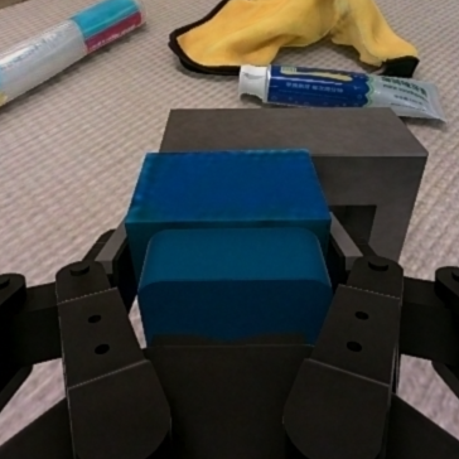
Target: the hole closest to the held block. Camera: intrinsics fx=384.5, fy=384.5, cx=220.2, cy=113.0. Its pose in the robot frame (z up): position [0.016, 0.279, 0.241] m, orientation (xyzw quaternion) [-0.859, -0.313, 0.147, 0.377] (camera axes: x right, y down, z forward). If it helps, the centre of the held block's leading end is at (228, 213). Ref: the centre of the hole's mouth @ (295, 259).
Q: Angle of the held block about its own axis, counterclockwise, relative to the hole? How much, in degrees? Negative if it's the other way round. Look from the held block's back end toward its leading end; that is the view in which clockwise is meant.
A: 1.0

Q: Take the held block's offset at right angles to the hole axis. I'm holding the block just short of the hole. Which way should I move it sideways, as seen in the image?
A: Right.

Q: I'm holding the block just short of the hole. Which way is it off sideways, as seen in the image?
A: Left.

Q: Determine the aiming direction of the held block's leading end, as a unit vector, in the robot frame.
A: [-0.63, 0.74, -0.25]

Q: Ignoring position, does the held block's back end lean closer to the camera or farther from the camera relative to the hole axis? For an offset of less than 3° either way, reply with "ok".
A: ok

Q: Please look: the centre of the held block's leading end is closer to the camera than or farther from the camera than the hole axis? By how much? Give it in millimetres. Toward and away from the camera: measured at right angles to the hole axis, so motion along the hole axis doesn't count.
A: 36 mm closer

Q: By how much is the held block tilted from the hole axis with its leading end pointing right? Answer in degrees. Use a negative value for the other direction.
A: 0.1

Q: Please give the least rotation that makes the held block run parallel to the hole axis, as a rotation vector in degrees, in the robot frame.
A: [0, 0, 0]

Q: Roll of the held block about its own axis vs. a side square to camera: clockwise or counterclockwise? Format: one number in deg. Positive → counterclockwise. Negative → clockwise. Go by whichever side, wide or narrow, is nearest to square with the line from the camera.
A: 0.6

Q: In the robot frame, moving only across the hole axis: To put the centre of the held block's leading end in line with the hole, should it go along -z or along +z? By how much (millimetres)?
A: 31 mm -z

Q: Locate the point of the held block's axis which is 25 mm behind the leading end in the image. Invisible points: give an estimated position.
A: (229, 260)

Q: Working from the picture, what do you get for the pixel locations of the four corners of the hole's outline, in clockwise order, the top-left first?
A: (226, 205), (377, 204), (354, 306), (227, 306)

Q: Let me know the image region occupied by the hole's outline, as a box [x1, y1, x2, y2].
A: [226, 204, 377, 306]

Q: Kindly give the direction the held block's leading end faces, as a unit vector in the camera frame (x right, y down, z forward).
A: [0.01, -0.47, 0.88]

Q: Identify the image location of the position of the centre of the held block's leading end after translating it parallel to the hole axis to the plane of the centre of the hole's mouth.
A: (228, 207)

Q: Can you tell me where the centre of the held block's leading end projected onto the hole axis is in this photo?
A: (297, 266)
